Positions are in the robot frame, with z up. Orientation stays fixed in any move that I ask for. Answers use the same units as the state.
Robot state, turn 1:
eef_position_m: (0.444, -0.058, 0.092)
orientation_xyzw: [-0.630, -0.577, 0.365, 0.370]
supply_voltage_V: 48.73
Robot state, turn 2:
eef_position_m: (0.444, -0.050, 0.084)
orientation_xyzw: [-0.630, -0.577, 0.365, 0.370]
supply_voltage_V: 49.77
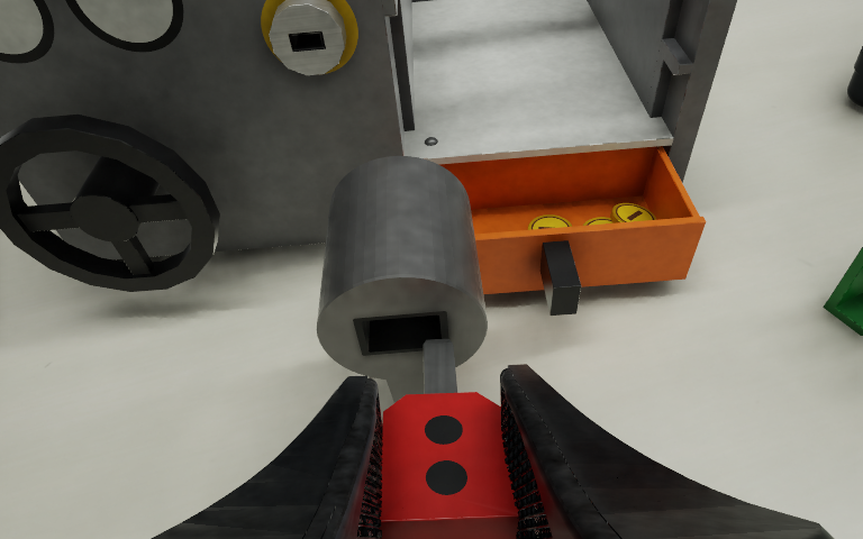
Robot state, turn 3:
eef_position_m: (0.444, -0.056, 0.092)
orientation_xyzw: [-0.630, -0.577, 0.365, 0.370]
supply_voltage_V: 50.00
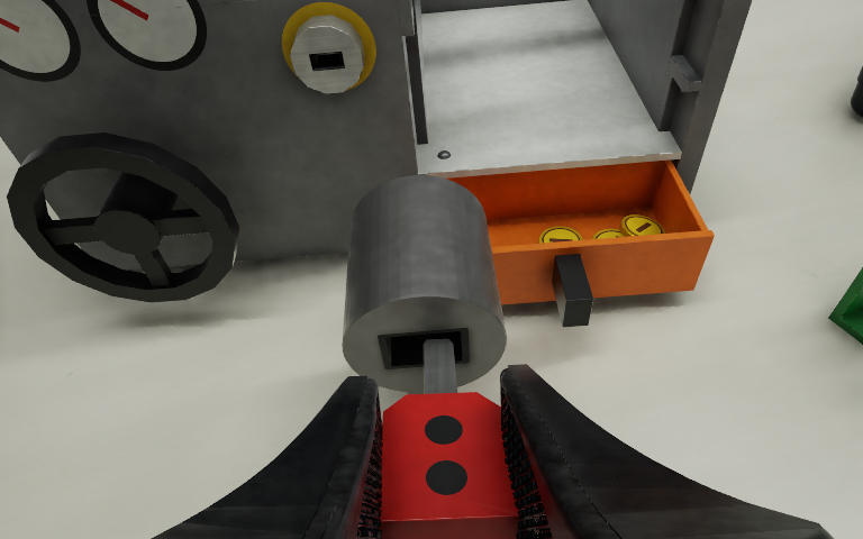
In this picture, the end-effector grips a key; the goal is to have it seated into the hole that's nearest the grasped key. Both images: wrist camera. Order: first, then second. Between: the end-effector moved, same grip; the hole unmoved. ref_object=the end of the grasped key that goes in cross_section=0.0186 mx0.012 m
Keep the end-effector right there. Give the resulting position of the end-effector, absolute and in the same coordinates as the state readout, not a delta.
(0.444, -0.056, 0.092)
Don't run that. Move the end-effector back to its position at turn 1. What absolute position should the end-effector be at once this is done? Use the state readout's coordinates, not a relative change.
(0.444, -0.058, 0.092)
